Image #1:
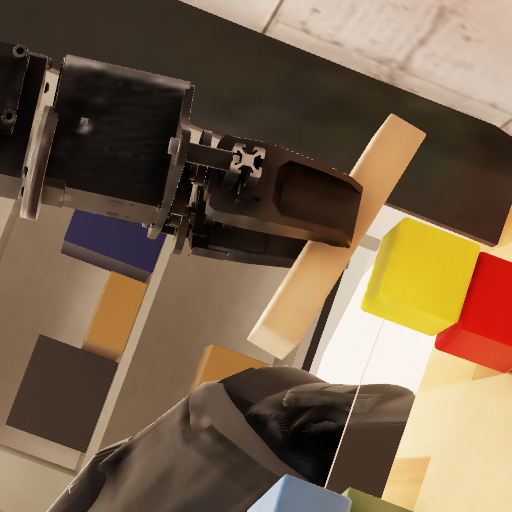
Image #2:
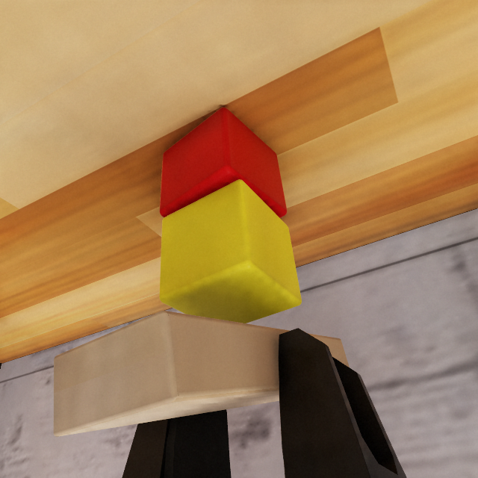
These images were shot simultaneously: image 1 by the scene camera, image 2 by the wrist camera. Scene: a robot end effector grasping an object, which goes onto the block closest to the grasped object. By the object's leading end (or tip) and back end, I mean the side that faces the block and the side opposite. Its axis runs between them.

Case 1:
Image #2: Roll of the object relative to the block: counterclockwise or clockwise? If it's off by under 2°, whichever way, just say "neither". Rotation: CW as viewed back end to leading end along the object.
neither

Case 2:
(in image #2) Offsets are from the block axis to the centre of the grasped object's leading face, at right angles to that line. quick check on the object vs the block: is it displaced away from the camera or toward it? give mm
away from the camera, 2.1 mm

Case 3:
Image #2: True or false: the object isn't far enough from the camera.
False

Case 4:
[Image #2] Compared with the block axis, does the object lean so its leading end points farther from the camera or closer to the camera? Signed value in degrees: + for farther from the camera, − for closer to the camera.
-10

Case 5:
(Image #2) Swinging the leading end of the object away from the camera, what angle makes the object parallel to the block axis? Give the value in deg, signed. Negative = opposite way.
10
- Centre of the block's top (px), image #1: (380, 263)
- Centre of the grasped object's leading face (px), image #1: (354, 247)
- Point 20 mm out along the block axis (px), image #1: (327, 243)
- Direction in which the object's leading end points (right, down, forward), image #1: [0.84, 0.54, 0.01]
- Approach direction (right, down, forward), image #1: [0.93, 0.35, 0.09]
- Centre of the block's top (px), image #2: (233, 304)
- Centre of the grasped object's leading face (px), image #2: (236, 344)
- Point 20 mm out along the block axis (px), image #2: (239, 376)
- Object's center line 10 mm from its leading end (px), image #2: (244, 382)
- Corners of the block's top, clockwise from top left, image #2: (155, 302), (249, 264), (305, 305), (221, 333)
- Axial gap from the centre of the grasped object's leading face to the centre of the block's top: 10.9 mm
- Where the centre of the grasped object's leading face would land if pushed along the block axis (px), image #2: (233, 307)
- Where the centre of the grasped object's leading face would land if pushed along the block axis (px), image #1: (383, 258)

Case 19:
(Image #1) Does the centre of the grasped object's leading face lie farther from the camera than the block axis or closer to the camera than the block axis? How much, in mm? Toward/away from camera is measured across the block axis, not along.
Closer, 0.6 mm
